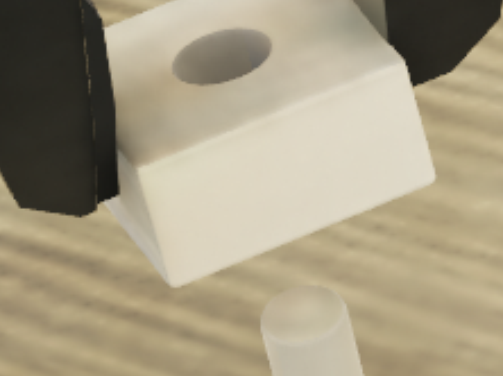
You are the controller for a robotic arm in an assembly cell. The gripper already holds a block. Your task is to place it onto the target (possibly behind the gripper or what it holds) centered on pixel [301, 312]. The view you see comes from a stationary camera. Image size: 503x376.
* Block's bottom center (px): (257, 177)
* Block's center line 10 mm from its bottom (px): (234, 96)
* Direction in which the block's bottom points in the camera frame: [0.22, 0.83, 0.51]
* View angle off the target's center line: 47°
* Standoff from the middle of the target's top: 16 mm
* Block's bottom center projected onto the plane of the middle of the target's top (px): (286, 290)
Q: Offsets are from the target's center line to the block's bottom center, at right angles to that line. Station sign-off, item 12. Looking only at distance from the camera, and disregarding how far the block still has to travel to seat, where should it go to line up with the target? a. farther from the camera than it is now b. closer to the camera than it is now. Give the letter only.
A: b
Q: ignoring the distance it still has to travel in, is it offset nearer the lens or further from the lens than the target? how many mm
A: further from the lens, 4 mm
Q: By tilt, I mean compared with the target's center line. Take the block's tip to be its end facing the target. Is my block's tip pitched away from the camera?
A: No.
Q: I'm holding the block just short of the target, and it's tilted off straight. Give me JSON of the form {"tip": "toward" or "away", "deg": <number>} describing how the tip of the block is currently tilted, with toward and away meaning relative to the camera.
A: {"tip": "toward", "deg": 11}
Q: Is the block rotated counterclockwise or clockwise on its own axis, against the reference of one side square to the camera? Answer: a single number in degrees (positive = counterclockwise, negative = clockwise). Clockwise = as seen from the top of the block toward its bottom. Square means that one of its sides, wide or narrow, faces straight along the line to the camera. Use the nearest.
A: +12
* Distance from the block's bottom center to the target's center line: 4 mm
